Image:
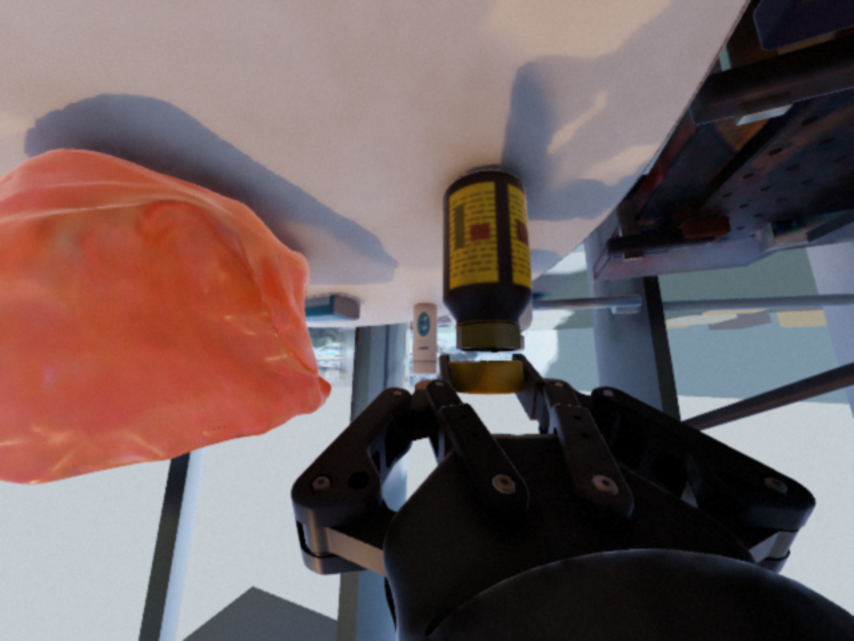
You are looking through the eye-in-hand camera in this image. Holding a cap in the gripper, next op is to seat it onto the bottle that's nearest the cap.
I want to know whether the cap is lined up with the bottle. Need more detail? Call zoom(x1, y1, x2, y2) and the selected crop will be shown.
zoom(420, 300, 560, 440)
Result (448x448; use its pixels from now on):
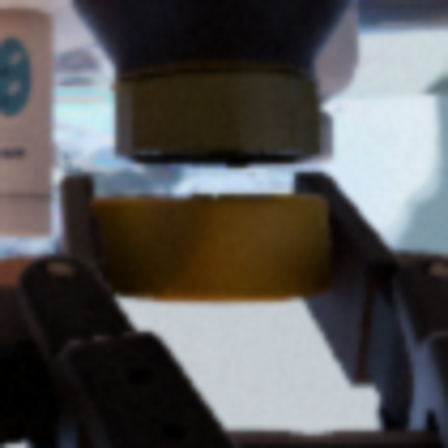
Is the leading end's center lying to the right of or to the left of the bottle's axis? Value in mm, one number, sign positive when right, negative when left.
-2
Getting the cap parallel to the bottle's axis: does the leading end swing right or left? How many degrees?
0°
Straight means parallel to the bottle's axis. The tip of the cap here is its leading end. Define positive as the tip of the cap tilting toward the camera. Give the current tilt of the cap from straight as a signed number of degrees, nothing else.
3
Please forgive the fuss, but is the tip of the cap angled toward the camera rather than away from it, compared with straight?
Yes
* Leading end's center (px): (203, 194)
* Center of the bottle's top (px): (215, 160)
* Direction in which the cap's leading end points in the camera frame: [0.00, -0.99, 0.14]
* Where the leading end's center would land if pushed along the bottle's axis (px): (202, 160)
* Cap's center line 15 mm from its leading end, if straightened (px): (205, 281)
